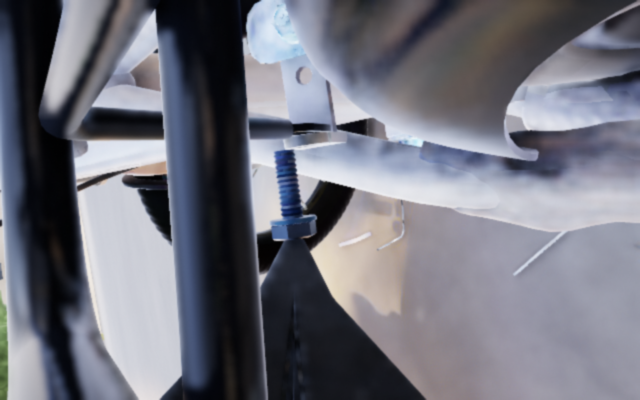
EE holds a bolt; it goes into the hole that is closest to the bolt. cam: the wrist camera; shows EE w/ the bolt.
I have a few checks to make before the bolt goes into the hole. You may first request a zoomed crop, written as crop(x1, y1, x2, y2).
crop(200, 120, 370, 290)
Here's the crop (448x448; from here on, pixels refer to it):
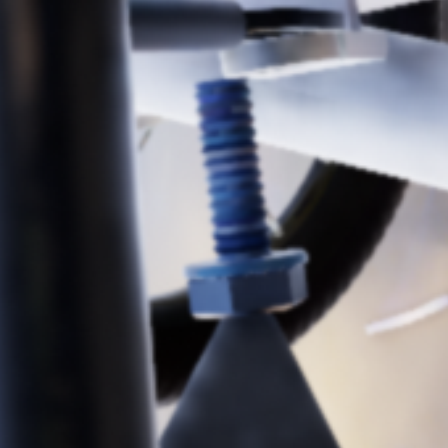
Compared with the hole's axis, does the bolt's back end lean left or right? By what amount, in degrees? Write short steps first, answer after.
Leading end at (220, 81)
20 mm back along its center line: (248, 289)
If it were straight, that would be at (249, 288)
The difference has a component of 1.5 px left
At about 10.47 px/mm, that's 1.5 / 10.47 = 0.1 mm
Its back end leans asin(0.1 / 20) = 0° that way
=> 0 deg
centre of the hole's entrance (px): (282, 68)
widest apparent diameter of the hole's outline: 70 px
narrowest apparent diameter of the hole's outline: 5 px
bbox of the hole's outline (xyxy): [247, 63, 317, 73]
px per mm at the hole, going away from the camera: 0.6
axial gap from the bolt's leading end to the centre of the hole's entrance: 1.0 mm
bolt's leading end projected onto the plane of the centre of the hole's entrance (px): (219, 70)
